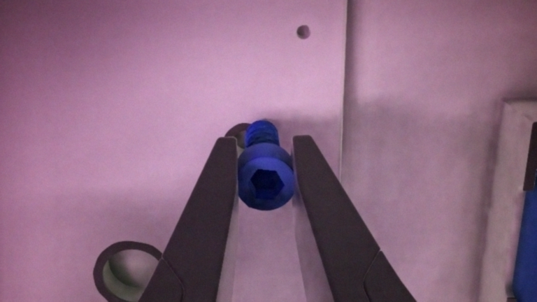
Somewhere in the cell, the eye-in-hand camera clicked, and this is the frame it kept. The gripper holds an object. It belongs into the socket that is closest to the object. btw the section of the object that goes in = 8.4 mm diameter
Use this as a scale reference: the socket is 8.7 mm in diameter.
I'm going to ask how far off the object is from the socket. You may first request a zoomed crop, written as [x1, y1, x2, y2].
[210, 80, 340, 210]
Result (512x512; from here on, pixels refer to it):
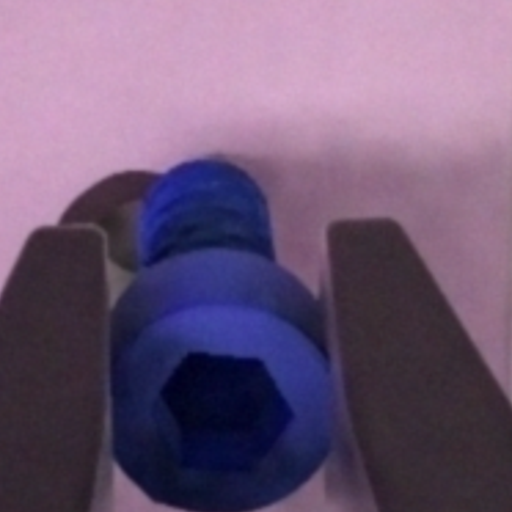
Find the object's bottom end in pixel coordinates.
(203, 216)
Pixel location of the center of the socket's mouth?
(151, 263)
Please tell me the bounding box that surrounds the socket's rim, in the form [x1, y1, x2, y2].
[83, 199, 218, 326]
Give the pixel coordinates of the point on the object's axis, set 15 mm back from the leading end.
(206, 312)
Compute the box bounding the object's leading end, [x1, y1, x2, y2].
[139, 155, 268, 275]
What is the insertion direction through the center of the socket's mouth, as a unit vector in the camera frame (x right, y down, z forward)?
[-0.02, -0.35, 0.94]
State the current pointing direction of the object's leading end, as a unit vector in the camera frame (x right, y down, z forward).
[-0.02, -0.40, 0.92]
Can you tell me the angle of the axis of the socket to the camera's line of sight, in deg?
20
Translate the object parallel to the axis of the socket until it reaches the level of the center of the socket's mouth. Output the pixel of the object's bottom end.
(203, 210)
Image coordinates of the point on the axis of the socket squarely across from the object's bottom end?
(150, 268)
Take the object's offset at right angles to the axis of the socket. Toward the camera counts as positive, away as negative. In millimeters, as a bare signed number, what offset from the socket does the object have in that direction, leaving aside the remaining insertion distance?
3.5
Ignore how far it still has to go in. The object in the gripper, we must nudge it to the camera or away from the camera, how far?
Away from the camera, 3.5 mm.
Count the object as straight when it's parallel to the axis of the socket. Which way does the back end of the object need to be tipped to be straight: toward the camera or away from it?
The back end needs to be tipped toward the camera.
